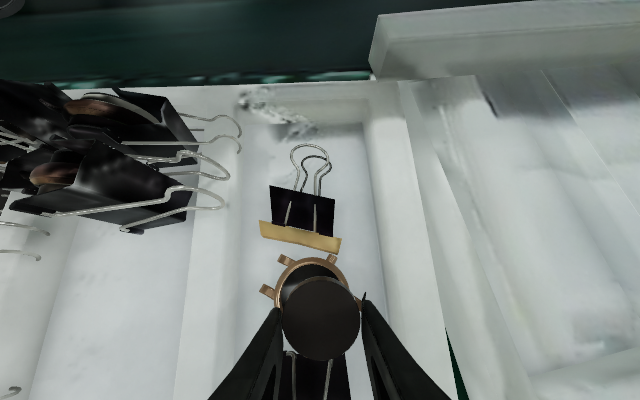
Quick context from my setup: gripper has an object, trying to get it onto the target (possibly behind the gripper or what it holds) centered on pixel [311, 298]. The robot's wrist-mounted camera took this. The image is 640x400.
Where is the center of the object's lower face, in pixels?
(321,312)
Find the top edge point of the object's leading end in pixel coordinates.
(321,275)
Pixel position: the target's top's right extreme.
(349,298)
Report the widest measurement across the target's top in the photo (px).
82 px
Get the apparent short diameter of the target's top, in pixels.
74 px
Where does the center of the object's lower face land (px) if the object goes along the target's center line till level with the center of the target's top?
(320,307)
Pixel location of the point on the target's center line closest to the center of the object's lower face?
(311,302)
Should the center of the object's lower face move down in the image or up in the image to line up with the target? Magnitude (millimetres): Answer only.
up, 4.5 mm
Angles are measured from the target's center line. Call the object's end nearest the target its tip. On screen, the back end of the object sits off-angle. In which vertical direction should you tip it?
Up
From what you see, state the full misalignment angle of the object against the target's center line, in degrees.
14°
